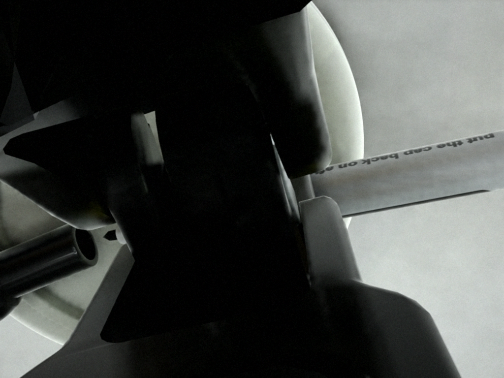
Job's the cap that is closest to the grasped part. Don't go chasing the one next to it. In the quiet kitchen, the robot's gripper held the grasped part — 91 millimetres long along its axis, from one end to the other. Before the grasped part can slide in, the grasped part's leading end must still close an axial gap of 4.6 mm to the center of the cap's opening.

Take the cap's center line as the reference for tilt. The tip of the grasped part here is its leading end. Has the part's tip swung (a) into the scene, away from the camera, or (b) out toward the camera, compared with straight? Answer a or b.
a

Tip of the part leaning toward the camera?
No

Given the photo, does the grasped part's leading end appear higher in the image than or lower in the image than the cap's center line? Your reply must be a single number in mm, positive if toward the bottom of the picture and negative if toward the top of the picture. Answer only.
0.2

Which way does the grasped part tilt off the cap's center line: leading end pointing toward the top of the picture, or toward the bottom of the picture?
up

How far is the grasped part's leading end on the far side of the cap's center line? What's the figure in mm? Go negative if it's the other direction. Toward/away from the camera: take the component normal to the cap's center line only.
-1.9

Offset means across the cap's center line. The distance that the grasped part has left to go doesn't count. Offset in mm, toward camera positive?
1.9 mm
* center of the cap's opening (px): (85, 243)
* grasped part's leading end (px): (102, 237)
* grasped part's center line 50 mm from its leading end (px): (350, 189)
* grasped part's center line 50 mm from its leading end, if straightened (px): (336, 141)
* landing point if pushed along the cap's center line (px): (82, 245)
